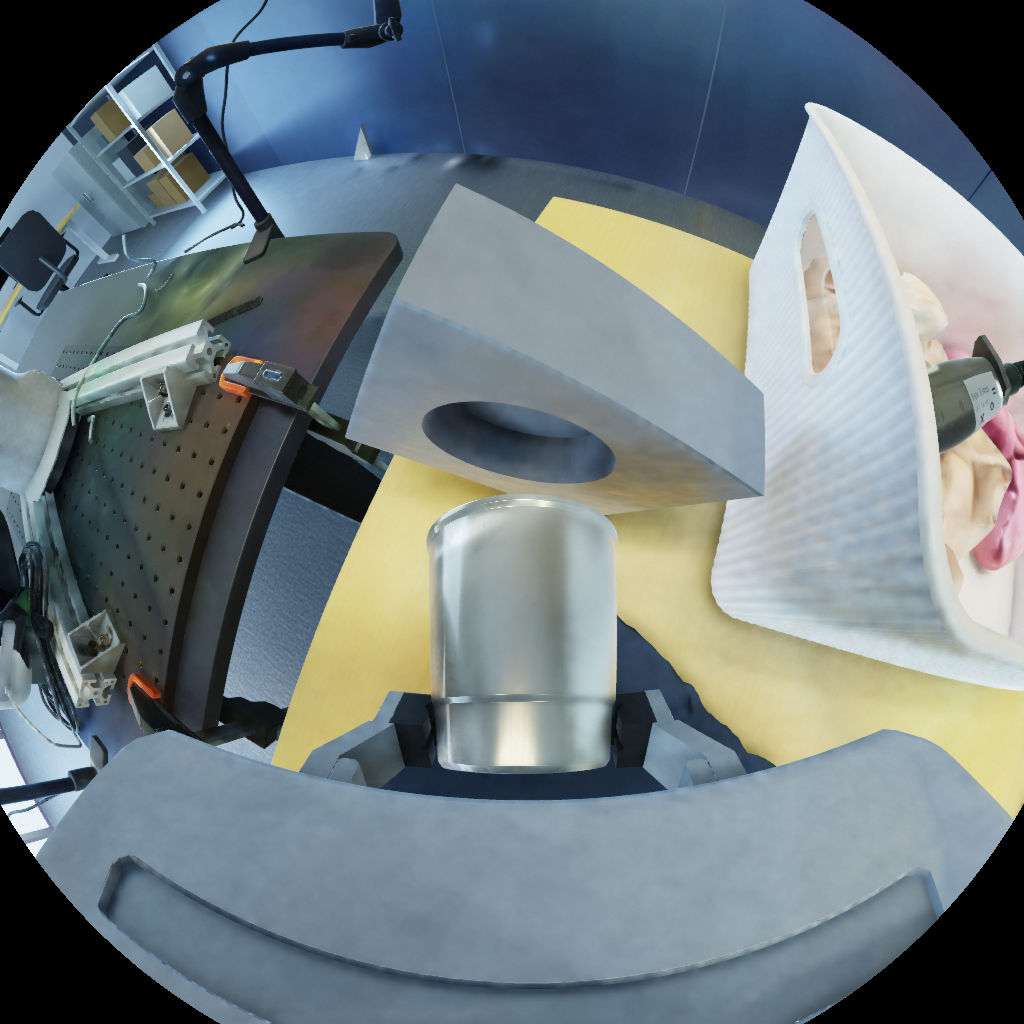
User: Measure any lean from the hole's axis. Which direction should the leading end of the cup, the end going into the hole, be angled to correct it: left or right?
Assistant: right
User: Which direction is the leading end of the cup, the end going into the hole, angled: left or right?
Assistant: left
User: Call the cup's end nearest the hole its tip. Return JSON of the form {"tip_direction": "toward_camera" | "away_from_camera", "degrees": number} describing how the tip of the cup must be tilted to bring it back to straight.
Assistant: {"tip_direction": "toward_camera", "degrees": 22}
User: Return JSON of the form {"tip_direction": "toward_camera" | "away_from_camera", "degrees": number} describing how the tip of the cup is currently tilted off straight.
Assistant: {"tip_direction": "away_from_camera", "degrees": 22}
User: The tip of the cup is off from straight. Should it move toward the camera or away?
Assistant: toward
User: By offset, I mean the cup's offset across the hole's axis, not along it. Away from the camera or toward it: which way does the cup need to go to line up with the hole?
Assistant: toward
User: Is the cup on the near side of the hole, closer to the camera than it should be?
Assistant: No
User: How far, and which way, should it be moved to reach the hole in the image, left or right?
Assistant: 9 mm left
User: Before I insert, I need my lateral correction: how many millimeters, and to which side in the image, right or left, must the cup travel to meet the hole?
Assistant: 9 mm, left
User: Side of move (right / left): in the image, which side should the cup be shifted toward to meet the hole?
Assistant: Left
